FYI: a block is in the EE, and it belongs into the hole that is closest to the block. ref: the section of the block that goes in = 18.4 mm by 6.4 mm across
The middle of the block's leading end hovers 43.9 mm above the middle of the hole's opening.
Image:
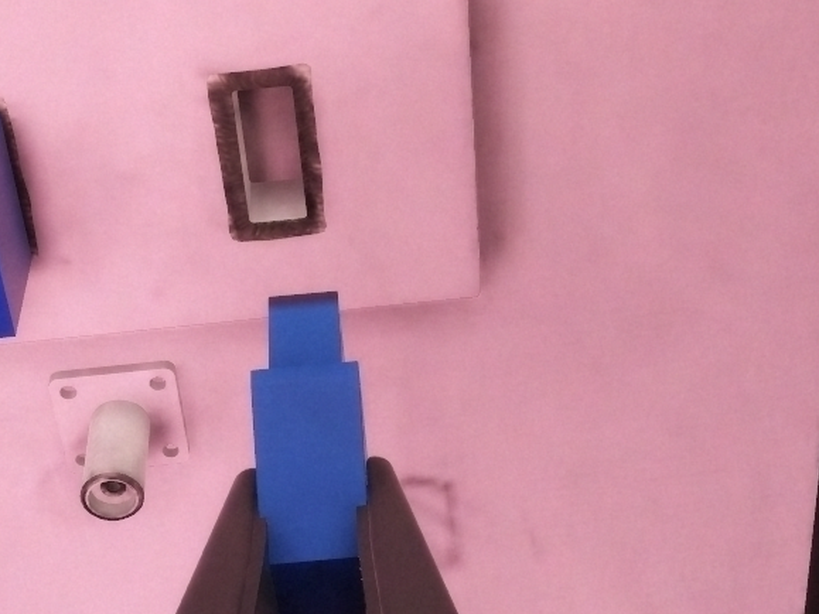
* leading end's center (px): (311, 363)
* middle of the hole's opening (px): (270, 157)
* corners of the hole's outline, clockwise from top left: (230, 90), (292, 84), (308, 221), (249, 227)
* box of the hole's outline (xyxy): [230, 84, 308, 227]
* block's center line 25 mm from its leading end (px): (320, 581)
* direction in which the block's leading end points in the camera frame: [-0.06, -0.63, 0.78]
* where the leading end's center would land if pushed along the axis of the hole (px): (299, 133)

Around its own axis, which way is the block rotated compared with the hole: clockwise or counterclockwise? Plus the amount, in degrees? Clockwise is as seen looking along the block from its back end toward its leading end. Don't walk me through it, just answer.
0°

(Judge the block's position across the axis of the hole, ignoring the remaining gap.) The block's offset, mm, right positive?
3.6 mm

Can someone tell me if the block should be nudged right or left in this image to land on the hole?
It should be nudged left.

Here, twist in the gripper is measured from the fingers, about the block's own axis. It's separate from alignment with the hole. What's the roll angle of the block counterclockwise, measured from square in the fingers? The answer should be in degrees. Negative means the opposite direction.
-1

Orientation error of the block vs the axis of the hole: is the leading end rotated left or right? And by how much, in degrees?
0°

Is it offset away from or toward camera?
Toward

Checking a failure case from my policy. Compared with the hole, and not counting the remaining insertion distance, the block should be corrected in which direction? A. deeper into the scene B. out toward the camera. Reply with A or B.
A

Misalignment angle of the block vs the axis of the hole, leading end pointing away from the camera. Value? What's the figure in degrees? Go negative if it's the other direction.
-7

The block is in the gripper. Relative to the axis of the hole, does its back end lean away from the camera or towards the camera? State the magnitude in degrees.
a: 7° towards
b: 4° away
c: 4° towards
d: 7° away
d
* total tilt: 7°
